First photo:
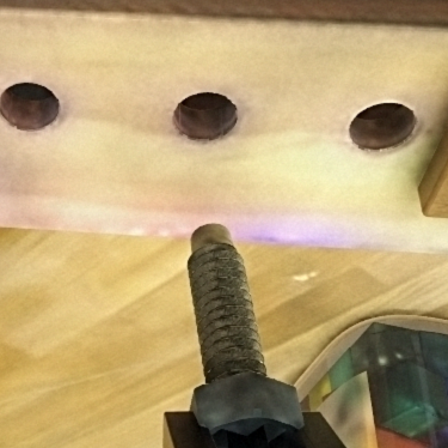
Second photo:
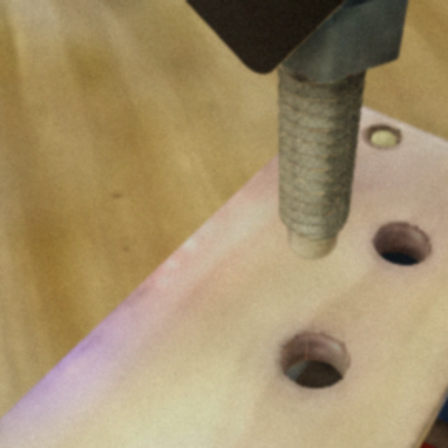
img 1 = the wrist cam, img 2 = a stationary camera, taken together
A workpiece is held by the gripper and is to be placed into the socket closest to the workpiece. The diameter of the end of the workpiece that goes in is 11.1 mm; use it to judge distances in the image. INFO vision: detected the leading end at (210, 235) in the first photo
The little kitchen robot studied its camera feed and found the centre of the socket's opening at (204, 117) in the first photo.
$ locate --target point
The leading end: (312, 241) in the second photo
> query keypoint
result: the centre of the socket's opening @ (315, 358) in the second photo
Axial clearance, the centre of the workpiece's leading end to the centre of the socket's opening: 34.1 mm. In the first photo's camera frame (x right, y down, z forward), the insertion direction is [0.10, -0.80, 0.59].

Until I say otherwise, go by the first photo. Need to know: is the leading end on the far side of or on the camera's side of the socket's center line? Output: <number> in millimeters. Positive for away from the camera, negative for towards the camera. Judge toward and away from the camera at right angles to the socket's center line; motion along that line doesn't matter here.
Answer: 2
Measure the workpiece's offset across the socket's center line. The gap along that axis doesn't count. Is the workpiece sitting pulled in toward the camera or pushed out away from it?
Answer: Pushed out away from the camera, 2 mm.
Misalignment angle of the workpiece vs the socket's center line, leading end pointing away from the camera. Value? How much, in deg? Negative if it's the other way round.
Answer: 2
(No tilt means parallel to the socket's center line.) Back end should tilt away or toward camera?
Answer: away
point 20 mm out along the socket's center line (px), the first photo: (206, 180)
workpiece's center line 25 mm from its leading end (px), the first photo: (226, 329)
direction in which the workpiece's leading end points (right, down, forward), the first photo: [0.01, -0.78, 0.63]
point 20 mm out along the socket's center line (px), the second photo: (320, 297)
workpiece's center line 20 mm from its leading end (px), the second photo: (317, 157)
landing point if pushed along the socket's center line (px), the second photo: (305, 356)
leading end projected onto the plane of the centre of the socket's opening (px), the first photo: (206, 124)
